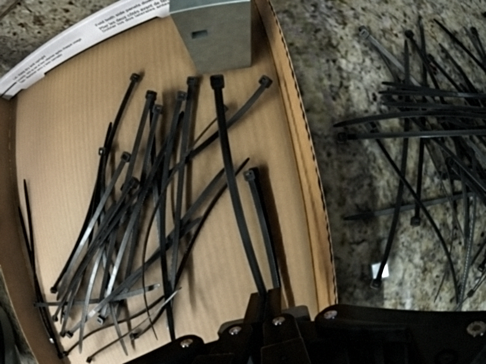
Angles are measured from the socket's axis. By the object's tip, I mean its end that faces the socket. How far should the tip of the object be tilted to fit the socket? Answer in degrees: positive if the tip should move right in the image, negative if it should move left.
+8°

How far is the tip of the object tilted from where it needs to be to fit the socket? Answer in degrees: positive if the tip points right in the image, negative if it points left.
-8°

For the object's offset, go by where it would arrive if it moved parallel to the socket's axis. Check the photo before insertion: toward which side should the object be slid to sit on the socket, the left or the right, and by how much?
The left, 7.3 mm

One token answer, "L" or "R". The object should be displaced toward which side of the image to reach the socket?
L

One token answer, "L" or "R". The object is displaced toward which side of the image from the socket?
R

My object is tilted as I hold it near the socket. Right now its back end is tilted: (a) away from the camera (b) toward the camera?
b
